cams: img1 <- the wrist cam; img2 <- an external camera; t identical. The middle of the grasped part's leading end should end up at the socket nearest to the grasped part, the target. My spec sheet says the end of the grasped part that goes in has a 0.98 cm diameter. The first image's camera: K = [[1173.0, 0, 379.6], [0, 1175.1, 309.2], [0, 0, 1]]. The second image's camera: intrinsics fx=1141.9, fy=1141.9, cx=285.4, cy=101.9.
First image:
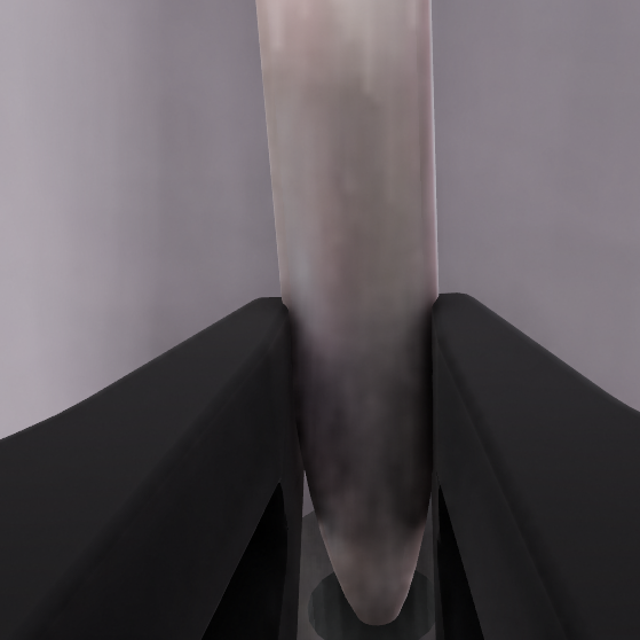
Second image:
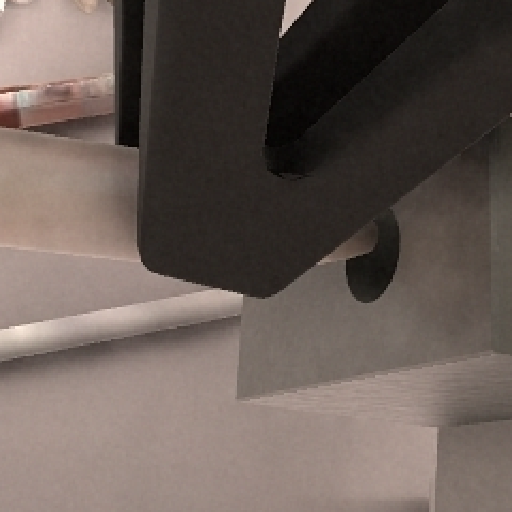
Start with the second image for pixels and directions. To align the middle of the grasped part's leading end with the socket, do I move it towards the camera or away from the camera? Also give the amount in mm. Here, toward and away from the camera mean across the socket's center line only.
0 mm
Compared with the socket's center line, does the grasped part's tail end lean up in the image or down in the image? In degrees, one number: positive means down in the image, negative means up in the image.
4
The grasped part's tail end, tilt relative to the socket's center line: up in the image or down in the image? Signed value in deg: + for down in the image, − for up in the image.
4
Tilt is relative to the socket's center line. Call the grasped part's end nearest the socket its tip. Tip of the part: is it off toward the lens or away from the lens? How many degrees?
Toward the lens, 2°
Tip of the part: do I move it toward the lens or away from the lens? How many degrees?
Away from the lens, 2°
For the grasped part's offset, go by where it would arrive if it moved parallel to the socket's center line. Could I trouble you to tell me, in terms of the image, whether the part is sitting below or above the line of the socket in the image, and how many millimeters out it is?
Above, 2 mm
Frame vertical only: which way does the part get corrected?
Toward the bottom
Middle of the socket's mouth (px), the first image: (373, 605)
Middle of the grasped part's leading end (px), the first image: (377, 611)
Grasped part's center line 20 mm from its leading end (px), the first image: (365, 389)
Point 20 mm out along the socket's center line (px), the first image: (360, 397)
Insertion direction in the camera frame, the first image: [0.04, 0.88, 0.48]
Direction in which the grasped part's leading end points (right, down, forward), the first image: [0.04, 0.91, 0.41]
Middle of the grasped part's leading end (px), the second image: (369, 236)
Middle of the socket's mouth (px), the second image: (371, 253)
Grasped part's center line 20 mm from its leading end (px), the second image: (196, 213)
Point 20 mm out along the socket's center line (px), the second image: (203, 219)
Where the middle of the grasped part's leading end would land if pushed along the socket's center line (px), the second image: (376, 237)
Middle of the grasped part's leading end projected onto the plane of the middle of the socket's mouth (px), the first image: (378, 620)
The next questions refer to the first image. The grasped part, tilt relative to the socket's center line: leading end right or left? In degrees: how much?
0°
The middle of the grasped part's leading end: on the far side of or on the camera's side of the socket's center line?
Camera's side
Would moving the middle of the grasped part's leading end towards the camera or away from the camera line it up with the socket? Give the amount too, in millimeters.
2 mm away
